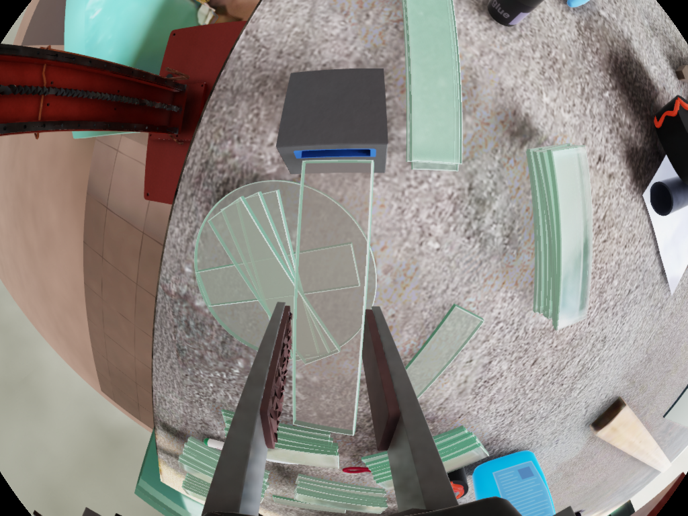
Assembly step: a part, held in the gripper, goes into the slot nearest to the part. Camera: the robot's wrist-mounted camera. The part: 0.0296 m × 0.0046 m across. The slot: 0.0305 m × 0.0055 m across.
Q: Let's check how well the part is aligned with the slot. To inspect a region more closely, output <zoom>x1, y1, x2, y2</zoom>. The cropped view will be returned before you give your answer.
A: <zoom>130, 30, 500, 400</zoom>
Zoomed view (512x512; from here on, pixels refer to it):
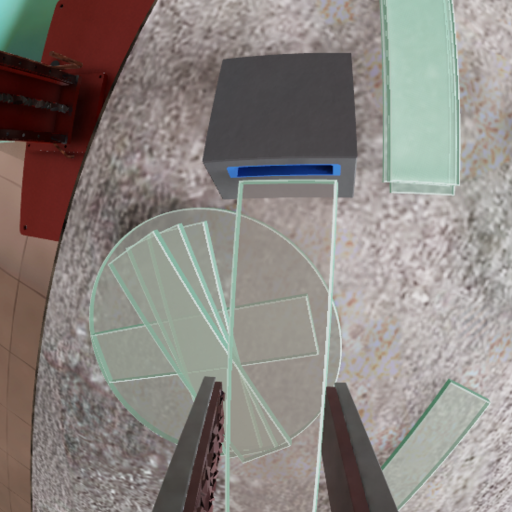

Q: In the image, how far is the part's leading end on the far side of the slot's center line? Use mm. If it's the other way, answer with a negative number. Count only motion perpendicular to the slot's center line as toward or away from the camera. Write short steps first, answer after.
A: Leading end at (287, 181), slot at (283, 170)
Gap along the axis ≈ 5.1 mm
Pushed straight in, it lands at (288, 167)
Its miss has a component of 3.3 px nearer to the camera
Scale that way ≈ 1.75 px/mm
Offset = 3.3 / 1.75 = 1.9 mm
Answer: -1.9

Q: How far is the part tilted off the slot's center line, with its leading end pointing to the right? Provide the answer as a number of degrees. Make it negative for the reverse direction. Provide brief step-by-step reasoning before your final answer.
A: Leading end at (287, 181)
50 mm back along its center line: (277, 349)
If it were straight, that would be at (279, 350)
The difference has a component of 1.8 px to the left
At about 3.62 px/mm, that's 1.8 / 3.62 = 0.5 mm
Its tail end leans asin(0.5 / 50) = 1° that way, so its leading end points to the right
Answer: 1

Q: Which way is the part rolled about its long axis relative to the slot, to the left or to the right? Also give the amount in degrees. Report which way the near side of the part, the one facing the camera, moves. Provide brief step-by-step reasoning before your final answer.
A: Across its leading end, its midline runs from (240, 182) to (337, 181)
Matched to the slot, that would run from (239, 180) to (337, 183)
So it's rolled about 5° to the left
Answer: 5 deg left

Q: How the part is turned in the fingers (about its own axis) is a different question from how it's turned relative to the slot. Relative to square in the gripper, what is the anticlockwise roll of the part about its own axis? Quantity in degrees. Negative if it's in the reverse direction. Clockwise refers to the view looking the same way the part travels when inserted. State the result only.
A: 15

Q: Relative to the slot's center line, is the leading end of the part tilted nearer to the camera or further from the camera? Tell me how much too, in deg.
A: 14 deg nearer

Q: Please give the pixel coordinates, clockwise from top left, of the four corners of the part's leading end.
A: (238, 180), (336, 179), (338, 184), (243, 184)

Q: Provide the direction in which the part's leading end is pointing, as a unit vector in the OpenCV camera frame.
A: [0.06, -1.00, -0.04]
